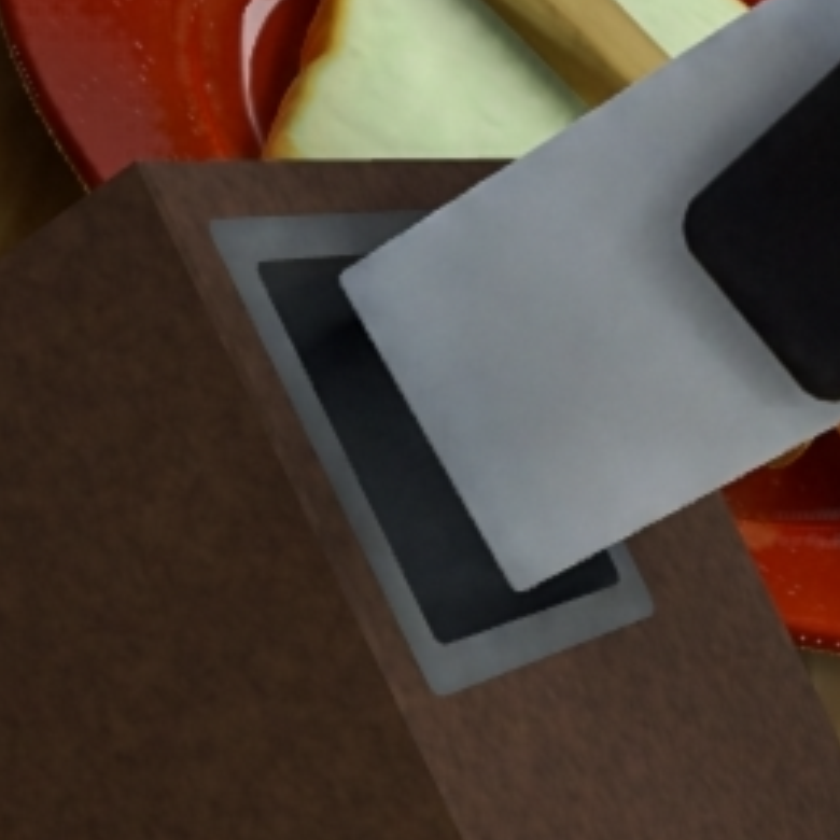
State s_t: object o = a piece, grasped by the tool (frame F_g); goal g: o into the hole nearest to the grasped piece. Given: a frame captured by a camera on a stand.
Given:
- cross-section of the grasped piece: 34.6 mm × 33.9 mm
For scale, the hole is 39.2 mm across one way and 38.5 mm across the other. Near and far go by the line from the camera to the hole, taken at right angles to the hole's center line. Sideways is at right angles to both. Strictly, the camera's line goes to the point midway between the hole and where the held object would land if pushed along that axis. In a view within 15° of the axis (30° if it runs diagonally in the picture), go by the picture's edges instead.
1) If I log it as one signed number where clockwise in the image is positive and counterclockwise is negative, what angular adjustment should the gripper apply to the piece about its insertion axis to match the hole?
7°
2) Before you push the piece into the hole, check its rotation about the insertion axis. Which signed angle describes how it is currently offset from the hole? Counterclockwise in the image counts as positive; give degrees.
+7°
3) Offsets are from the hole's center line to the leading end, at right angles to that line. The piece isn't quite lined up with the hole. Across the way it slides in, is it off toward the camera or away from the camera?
away
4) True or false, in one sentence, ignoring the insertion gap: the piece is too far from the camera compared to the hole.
True, it is too far from the camera.
